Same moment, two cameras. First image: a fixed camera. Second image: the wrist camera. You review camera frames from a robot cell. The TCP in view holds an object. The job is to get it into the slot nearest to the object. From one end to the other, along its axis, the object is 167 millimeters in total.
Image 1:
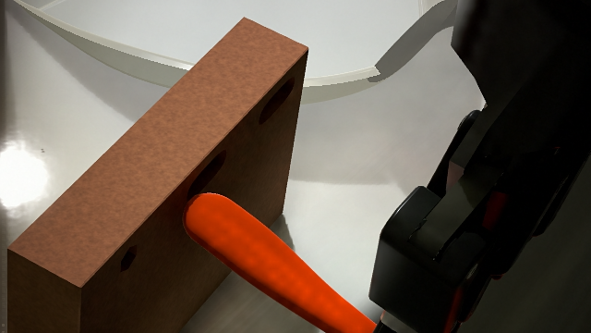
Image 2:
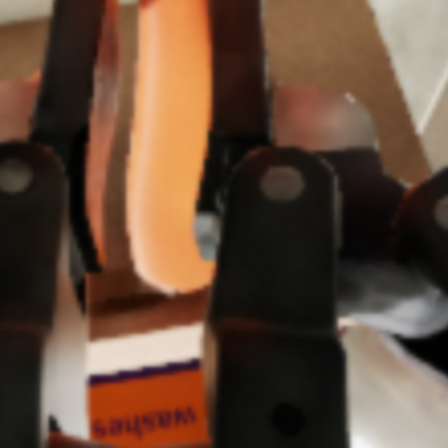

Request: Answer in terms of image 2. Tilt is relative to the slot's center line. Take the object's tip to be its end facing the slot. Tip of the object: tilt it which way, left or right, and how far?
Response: 2.5° to the right
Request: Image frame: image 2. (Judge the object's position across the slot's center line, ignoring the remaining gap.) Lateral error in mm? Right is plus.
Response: 16 mm
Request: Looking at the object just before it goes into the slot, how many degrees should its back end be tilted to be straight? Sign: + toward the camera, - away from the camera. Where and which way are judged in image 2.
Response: +9.6°
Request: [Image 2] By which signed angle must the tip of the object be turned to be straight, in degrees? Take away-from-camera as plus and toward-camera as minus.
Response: +9.6°
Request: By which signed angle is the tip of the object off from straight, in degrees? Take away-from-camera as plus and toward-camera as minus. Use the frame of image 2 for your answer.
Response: -9.6°
